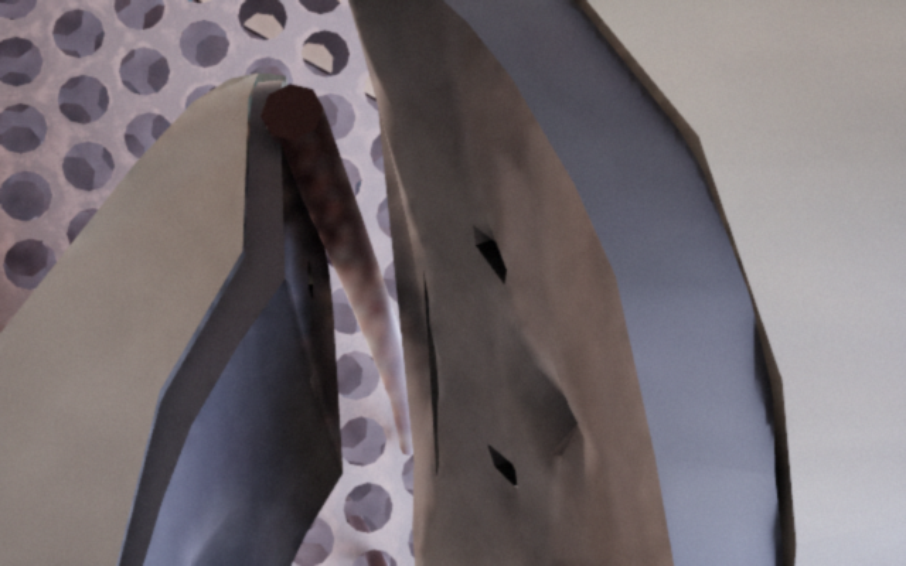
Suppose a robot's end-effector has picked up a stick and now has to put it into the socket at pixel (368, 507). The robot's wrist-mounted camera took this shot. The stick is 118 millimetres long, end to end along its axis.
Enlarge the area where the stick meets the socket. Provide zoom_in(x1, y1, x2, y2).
zoom_in(240, 306, 500, 566)
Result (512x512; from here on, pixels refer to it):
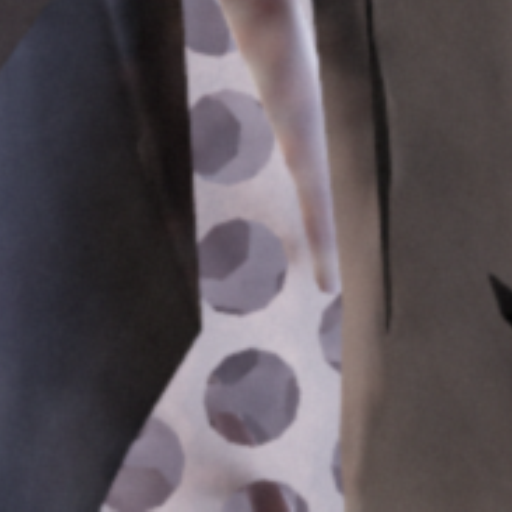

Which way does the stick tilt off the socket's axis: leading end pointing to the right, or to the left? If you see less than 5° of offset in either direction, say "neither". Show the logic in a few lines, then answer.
Leading end at (333,277)
50 mm back along its center line: (290,155)
If it were straight, that would be at (437,341)
The difference has a component of 143.2 px to the left
At about 17.35 px/mm, that's 143.2 / 17.35 = 8.3 mm
Its tail end leans asin(8.3 / 50) = 10° that way, so its leading end points to the right
So: Right

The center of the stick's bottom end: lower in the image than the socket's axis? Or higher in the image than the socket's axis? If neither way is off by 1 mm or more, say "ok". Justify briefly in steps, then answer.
Leading end at (333,277), socket at (252,397)
Gap along the axis ≈ 4.8 mm
Pushed straight in, it lands at (326,273)
Its miss has a component of 122.8 px toward the top of the picture
Scale that way ≈ 12.1 px/mm
Offset = 122.8 / 12.1 = 10.1 mm
So: Higher

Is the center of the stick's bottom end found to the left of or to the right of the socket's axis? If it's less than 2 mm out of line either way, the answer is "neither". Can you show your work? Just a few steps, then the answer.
Leading end at (333,277), socket at (252,397)
Gap along the axis ≈ 4.8 mm
Pushed straight in, it lands at (326,273)
Its miss has a component of 73.5 px to the right
Scale that way ≈ 11.99 px/mm
Offset = 73.5 / 11.99 = 6.1 mm
So: Right

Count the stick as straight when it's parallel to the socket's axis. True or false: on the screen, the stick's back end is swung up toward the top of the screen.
True

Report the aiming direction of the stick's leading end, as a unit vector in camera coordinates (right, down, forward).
[0.01, 0.30, 0.96]
